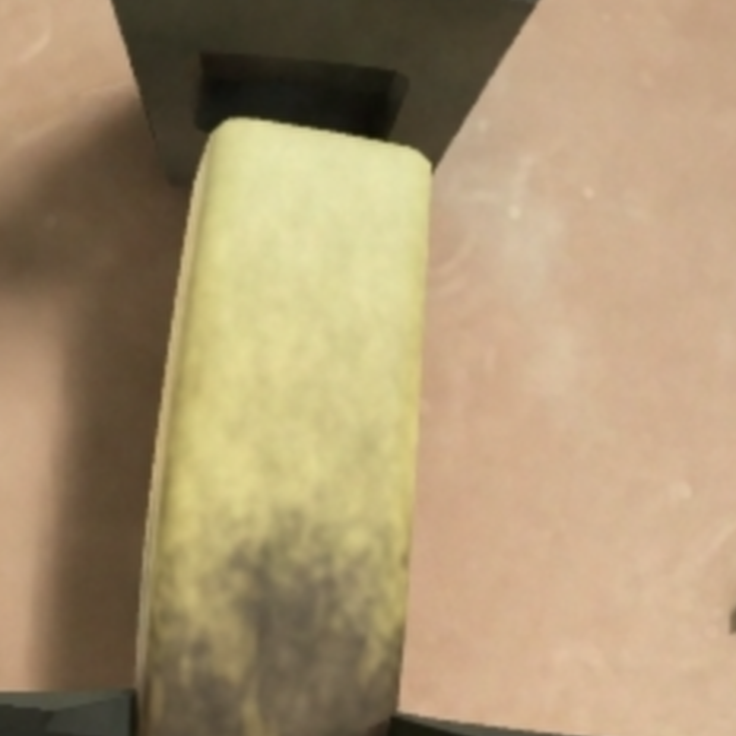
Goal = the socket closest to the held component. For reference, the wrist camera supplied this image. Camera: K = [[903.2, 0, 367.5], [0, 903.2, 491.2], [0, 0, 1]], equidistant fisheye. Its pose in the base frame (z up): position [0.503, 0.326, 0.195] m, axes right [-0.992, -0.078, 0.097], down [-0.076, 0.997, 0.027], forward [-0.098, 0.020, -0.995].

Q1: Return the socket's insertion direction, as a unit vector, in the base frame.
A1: [0.00, -1.00, 0.00]
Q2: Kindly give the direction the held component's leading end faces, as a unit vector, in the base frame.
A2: [-0.01, -1.00, -0.02]
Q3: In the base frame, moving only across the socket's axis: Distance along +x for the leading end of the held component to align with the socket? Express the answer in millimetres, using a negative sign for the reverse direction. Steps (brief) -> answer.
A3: Move right ≈ -3.4 mm, along [-1.00, 0.00, -0.01]
Move to the far side ≈ 0.6 mm, along [0.01, 0.00, -1.00]
x: -3.4 × -1.0 + 0.6 × 0.01 = 3.4 mm
So: 3.4
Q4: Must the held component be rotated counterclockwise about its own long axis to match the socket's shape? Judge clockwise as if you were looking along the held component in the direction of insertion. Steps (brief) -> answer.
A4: Across its leading end, its midline runs from (207, 148) to (401, 180)
Matched to the socket, that would run from (206, 154) to (405, 175)
So it's rolled about 9° clockwise
So: Yes
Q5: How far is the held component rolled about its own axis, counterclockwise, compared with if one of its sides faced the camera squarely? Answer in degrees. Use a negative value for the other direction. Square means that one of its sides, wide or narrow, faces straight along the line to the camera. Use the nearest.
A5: -10
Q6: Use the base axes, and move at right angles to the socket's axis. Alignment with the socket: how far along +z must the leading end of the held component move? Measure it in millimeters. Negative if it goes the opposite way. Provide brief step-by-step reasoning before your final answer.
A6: Move right ≈ -3.4 mm, along [-1.00, 0.00, -0.01]
Move to the far side ≈ 0.6 mm, along [0.01, 0.00, -1.00]
z: -3.4 × -0.01 + 0.6 × -1.0 = -0.6 mm
So: -0.6
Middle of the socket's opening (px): (293, 104)
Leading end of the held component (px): (306, 163)
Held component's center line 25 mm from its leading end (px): (291, 298)
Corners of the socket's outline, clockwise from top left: (179, 50), (415, 72), (383, 151), (195, 134)
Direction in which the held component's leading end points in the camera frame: [0.09, -1.00, 0.00]
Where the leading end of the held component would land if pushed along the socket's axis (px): (312, 104)
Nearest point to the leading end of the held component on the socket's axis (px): (286, 163)
